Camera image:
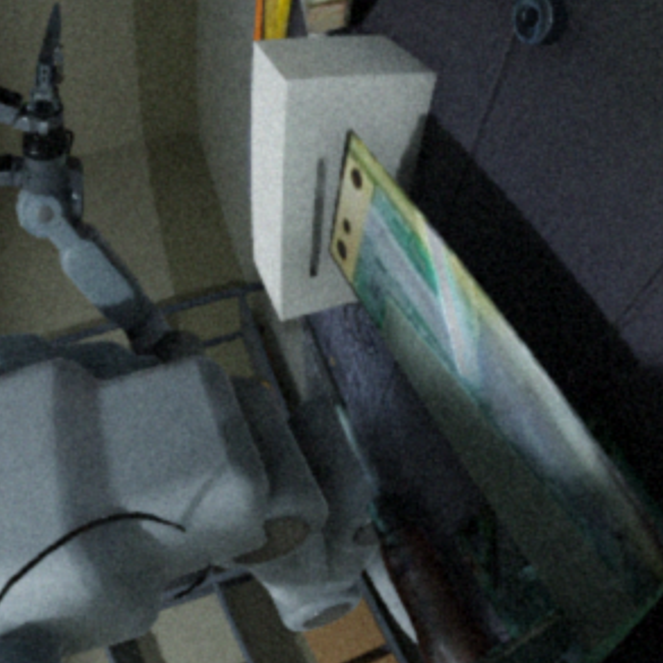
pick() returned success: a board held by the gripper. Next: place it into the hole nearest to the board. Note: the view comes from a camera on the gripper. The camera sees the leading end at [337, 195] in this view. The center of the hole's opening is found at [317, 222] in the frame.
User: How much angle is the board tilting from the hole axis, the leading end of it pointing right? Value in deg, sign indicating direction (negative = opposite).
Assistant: -1
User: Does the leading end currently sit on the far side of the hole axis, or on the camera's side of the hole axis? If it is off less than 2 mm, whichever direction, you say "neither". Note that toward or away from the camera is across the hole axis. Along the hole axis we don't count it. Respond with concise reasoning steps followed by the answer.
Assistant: Leading end at [337, 195], hole at [317, 222]
Gap along the axis ≈ 10.1 mm
Pushed straight in, it lands at [324, 176]
Its miss has a component of 34.5 px towards the camera
Scale that way ≈ 2.42 px/mm
Offset = 34.5 / 2.42 = 14.3 mm
Final answer: Camera's side
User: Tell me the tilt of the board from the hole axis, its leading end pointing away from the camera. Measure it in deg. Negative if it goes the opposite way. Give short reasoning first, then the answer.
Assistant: If it were straight, the board would be seen about 42° from end-on
It's seen about 48° from end-on
Its tail end leans 48 - 42 = 6° away from the camera, so its leading end points towards the camera
Final answer: -6
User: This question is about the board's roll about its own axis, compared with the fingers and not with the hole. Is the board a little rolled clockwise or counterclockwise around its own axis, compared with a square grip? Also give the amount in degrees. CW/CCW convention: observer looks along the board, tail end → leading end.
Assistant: 1° counterclockwise
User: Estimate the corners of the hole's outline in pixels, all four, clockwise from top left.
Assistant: [318, 158], [328, 156], [318, 275], [309, 277]
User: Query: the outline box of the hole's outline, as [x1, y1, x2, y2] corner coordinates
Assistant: [309, 156, 328, 277]
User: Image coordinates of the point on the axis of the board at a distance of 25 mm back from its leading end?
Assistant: [379, 254]
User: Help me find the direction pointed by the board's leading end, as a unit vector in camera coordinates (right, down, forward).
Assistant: [-0.52, -0.76, 0.40]
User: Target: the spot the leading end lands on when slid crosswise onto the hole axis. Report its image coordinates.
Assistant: [329, 241]
